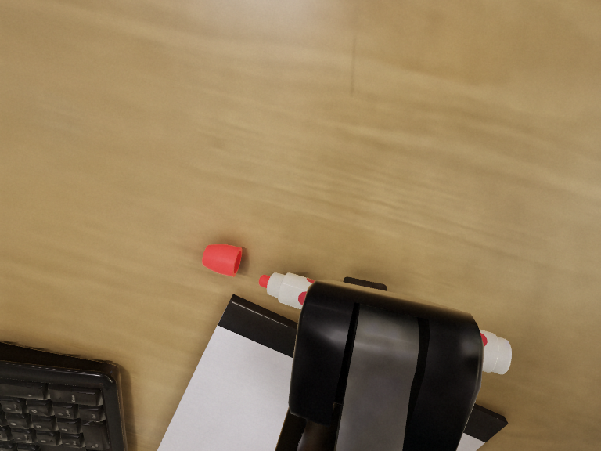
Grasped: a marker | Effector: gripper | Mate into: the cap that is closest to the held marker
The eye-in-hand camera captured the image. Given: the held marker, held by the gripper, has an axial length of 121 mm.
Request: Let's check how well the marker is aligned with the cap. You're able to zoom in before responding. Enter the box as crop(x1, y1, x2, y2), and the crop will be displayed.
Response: crop(200, 200, 340, 340)
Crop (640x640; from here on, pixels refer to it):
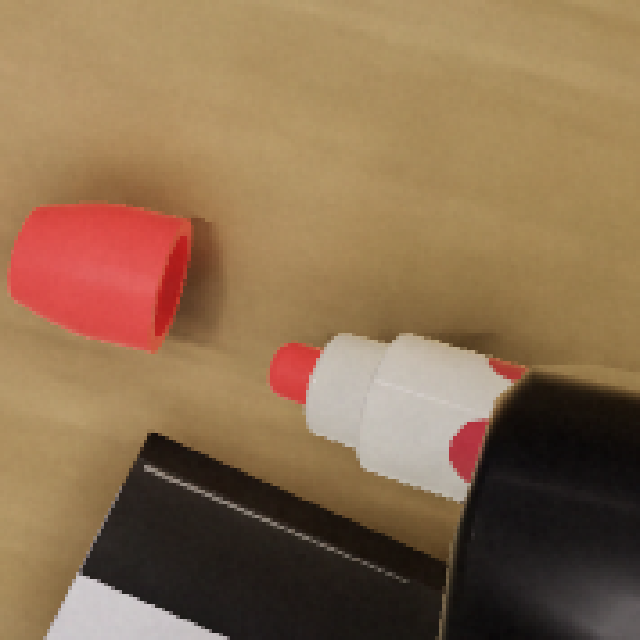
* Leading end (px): x=276, y=365
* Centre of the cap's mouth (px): x=171, y=285
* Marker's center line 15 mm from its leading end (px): x=386, y=400
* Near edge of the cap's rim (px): x=161, y=282
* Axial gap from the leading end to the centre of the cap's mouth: 16 mm
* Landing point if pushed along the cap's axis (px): x=152, y=337
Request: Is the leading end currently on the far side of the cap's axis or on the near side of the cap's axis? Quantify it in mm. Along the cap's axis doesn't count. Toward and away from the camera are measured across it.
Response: Hard to tell from this view: probably between 12 mm to the near side and 1 mm to the near side. I'd look again from closer, or from another side.
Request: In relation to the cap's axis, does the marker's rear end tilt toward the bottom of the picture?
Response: Yes
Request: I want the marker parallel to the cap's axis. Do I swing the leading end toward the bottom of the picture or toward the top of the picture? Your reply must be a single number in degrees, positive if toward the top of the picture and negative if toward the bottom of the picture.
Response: -4
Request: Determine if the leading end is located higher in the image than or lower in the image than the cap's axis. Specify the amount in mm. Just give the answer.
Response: 7 mm lower
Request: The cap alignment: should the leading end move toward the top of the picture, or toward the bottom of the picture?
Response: Up
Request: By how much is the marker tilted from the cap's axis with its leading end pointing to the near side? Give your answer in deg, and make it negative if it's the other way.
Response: -18
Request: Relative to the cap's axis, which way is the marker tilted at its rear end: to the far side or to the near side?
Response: Near side
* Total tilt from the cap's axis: 18°
